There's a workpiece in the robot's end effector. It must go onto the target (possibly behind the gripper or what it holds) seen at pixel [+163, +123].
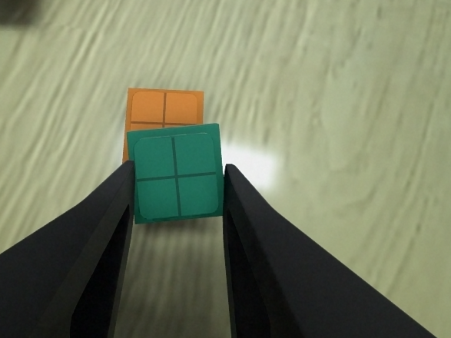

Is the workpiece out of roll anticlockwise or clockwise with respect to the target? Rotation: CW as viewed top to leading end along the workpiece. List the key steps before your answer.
Across its leading end, its midline runs from (134, 173) to (220, 165)
Matched to the target, that would run from (134, 168) to (220, 171)
So it's rolled about 7° anticlockwise
Final answer: Anticlockwise

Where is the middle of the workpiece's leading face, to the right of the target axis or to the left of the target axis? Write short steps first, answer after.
Leading end at (177, 169), target at (163, 123)
Gap along the axis ≈ 5.3 mm
Pushed straight on, it lands at (177, 171)
Its miss has a component of 14.5 px to the right
Scale that way ≈ 2.58 px/mm
Offset = 14.5 / 2.58 = 5.6 mm
Final answer: Right

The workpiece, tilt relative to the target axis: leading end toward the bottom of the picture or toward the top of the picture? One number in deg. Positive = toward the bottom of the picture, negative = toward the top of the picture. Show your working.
Leading end at (177, 169)
10 mm back along its center line: (176, 174)
If it were straight, that would be at (177, 166)
The difference has a component of 7.7 px toward the bottom of the picture
At about 2.97 px/mm, that's 7.7 / 2.97 = 2.6 mm
Its top leans asin(2.6 / 10) = 15° that way, so its leading end points toward the top of the picture
Final answer: -15

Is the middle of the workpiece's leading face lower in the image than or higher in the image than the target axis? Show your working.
Leading end at (177, 169), target at (163, 123)
Gap along the axis ≈ 5.3 mm
Pushed straight on, it lands at (177, 171)
Its miss has a component of 47.5 px toward the bottom of the picture
Scale that way ≈ 2.55 px/mm
Offset = 47.5 / 2.55 = 18.6 mm
Final answer: Lower

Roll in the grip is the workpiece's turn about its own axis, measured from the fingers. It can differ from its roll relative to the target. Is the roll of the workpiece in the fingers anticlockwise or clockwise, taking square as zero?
Anticlockwise

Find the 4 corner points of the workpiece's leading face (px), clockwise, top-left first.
(130, 130), (216, 122), (224, 208), (138, 216)

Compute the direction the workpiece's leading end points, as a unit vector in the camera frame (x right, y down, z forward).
[-0.02, -0.02, 1.00]

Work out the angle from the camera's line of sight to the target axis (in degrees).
14°

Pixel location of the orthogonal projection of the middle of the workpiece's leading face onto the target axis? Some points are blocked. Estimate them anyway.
(163, 120)

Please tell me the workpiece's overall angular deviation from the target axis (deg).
15°
